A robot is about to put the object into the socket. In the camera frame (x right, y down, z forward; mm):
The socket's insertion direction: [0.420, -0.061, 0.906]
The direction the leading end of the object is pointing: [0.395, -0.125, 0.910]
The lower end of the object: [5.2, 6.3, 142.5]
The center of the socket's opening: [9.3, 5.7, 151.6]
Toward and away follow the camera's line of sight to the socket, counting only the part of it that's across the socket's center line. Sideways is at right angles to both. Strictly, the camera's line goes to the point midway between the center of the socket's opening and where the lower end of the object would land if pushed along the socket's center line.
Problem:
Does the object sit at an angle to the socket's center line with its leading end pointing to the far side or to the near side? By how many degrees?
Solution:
0°

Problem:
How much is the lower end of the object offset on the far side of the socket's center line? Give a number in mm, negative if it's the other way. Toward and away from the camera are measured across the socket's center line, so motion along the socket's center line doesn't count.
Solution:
-0.1

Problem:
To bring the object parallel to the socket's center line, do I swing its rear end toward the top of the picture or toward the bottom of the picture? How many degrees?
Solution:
4° up
